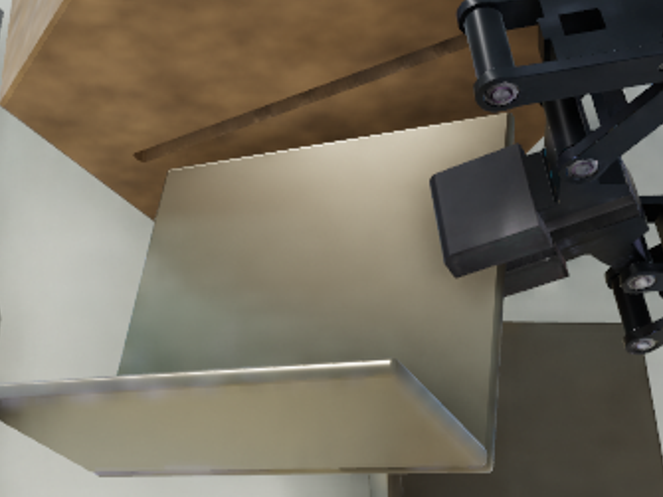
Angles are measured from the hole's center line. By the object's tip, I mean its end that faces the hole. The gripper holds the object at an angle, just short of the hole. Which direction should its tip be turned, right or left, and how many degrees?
Left, 10.7 degrees

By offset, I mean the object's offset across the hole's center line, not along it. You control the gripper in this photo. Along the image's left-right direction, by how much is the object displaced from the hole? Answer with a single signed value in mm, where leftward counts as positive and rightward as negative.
-7 mm

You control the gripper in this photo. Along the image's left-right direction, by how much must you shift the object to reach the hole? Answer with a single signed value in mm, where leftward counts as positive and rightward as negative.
+7 mm
